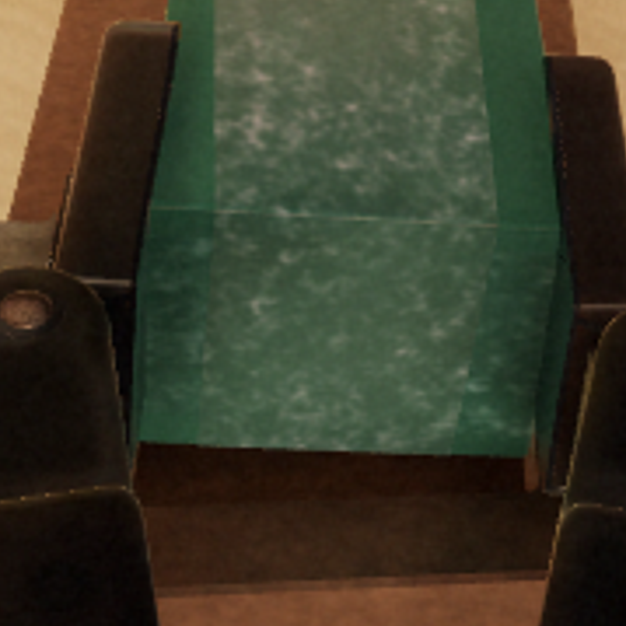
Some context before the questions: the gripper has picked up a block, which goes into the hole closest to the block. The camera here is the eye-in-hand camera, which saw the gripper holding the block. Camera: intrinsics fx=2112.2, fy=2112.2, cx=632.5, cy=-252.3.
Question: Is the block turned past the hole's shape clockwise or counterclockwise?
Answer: counterclockwise
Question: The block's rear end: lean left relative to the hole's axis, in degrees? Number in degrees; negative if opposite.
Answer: -8
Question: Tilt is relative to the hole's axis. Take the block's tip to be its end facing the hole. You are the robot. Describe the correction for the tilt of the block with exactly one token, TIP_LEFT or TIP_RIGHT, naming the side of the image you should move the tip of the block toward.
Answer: TIP_RIGHT
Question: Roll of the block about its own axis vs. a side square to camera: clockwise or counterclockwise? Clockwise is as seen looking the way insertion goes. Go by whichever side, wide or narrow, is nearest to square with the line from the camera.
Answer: Counterclockwise
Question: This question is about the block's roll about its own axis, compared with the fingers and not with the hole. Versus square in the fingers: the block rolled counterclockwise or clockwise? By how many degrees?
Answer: Counterclockwise, 2°
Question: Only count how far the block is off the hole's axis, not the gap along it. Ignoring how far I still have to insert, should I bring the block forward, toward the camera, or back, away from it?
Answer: I should bring it back.
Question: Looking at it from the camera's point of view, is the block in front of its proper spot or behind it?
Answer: front
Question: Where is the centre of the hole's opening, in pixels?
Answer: (328, 341)
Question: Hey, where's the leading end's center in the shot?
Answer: (326, 308)
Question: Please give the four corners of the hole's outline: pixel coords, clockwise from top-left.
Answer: (148, 213), (516, 203), (538, 491), (99, 509)
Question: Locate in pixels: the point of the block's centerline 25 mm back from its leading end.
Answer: (358, 98)
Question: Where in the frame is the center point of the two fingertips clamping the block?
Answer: (354, 114)
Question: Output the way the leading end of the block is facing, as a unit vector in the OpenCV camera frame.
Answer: [-0.18, 0.90, 0.41]
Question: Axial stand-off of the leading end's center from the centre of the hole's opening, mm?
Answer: 6.0 mm
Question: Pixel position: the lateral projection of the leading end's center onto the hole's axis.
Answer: (327, 294)
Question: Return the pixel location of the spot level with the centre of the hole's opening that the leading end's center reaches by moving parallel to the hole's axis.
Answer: (328, 355)
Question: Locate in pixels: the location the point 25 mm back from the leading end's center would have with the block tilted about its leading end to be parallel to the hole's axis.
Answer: (322, 98)
